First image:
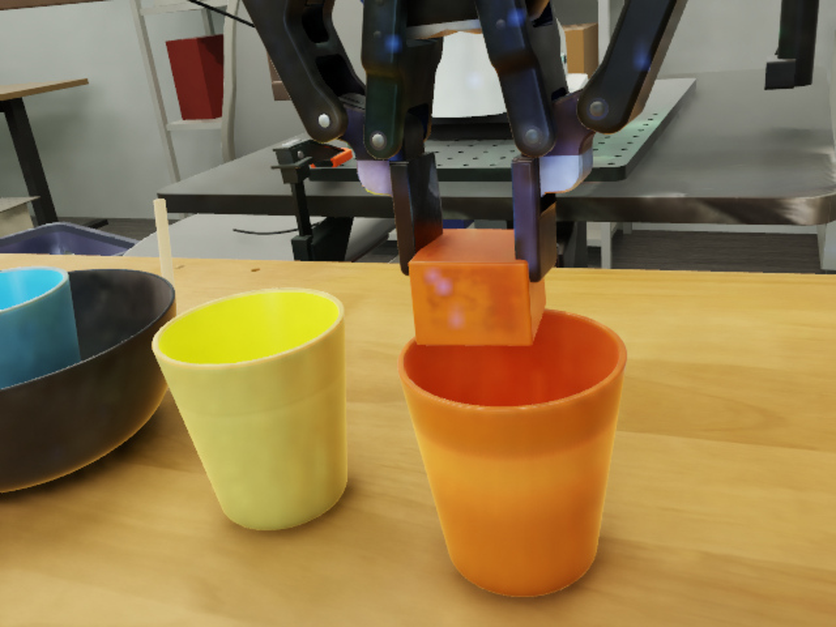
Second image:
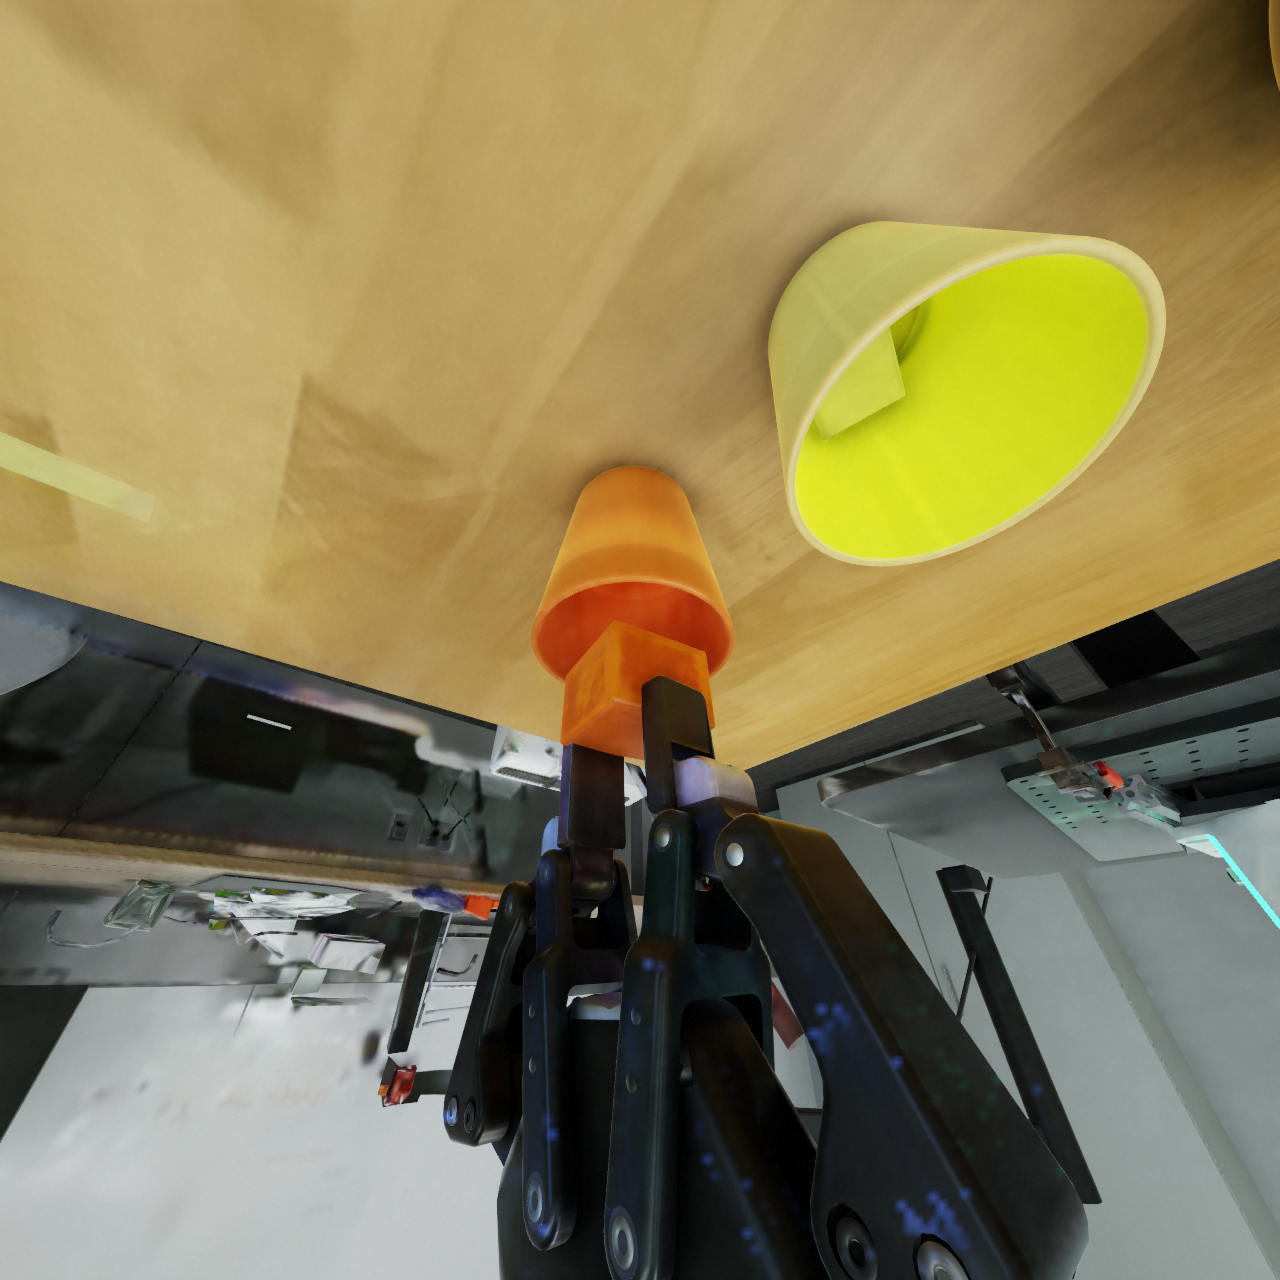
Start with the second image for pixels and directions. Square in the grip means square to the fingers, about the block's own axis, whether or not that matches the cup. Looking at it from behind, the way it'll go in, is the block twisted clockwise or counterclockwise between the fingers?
counterclockwise
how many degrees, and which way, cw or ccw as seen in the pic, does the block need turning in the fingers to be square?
10° cw
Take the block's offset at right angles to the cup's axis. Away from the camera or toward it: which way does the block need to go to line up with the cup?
away
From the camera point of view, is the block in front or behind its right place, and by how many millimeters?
In front, 8.4 mm
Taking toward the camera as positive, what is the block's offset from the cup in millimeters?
8.4 mm
